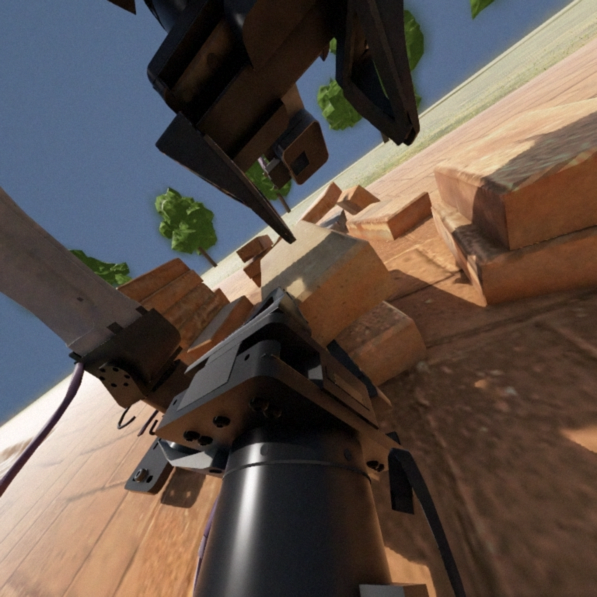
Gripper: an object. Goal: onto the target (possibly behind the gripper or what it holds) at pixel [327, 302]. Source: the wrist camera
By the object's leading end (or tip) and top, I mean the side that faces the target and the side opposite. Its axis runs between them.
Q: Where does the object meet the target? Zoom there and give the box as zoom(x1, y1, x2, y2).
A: zoom(230, 250, 440, 460)
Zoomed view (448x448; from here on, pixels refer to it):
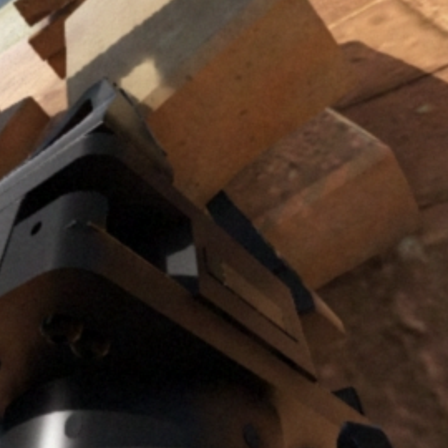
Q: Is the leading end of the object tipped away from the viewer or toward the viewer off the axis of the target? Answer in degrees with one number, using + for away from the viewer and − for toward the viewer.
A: +5
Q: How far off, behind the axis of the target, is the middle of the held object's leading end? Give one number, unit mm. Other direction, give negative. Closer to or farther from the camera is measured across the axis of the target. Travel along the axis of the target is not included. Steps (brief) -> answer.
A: Leading end at (181, 69), target at (208, 111)
Gap along the axis ≈ 33.4 mm
Pushed straight on, it lands at (209, 110)
Its miss has a component of 0.5 px away from the viewer
Scale that way ≈ 0.79 px/mm
Offset = 0.5 / 0.79 = 0.6 mm
Answer: +0.6
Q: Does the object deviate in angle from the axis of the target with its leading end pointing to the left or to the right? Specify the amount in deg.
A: 8° right
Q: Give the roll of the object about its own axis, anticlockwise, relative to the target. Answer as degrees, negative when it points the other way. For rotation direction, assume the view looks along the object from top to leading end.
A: -1
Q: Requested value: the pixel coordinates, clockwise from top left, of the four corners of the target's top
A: (131, 97), (221, 35), (382, 144), (183, 268)
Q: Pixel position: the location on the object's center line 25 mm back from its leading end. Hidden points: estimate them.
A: (154, 41)
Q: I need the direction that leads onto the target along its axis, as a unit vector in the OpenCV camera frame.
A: [0.55, 0.74, 0.39]
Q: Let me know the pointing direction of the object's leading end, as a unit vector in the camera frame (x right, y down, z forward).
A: [0.65, 0.61, 0.45]
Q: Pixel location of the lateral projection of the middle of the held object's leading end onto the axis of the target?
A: (181, 70)
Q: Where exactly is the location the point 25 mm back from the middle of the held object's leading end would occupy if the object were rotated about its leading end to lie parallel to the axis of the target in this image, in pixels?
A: (159, 35)
